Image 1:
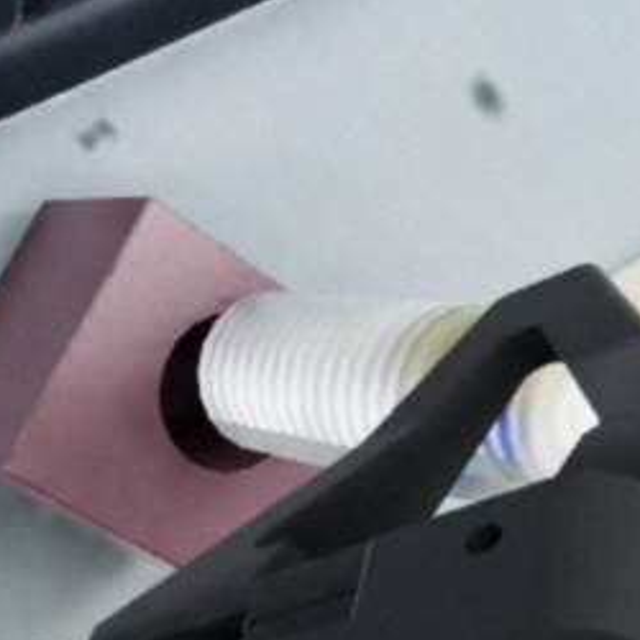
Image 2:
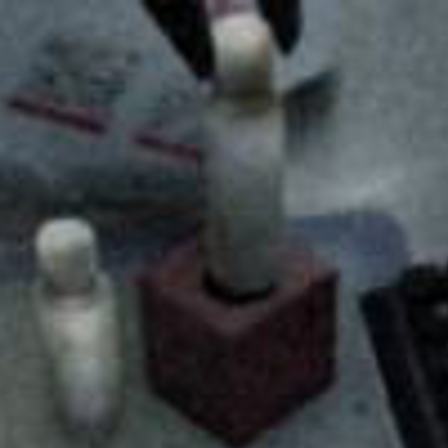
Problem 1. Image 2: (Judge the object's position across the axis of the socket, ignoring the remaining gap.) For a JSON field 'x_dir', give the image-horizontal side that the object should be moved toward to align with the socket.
left
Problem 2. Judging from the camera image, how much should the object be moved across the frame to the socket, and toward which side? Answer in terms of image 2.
3.1 mm toward the left
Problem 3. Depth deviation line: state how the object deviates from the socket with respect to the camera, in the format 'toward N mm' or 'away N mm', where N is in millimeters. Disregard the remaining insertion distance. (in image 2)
toward 3.8 mm
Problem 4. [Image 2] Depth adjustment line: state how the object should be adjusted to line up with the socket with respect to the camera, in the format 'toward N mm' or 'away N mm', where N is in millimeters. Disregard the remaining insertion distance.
away 3.8 mm
